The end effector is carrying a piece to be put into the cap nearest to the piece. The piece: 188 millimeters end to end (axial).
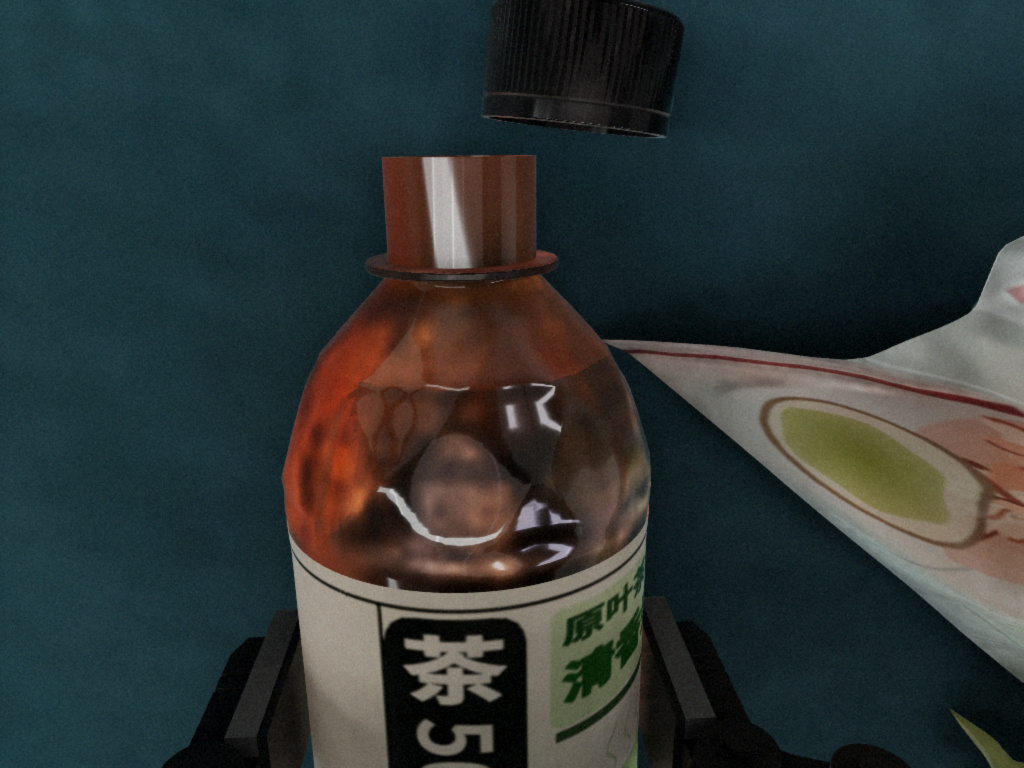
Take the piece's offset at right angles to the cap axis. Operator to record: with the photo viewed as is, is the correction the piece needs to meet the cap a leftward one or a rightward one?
Rightward
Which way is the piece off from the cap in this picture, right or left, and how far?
Left, 17.9 mm
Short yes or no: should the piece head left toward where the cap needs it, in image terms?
No
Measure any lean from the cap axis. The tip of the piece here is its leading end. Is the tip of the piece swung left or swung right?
It's swung left.
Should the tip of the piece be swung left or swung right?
It should be swung right.
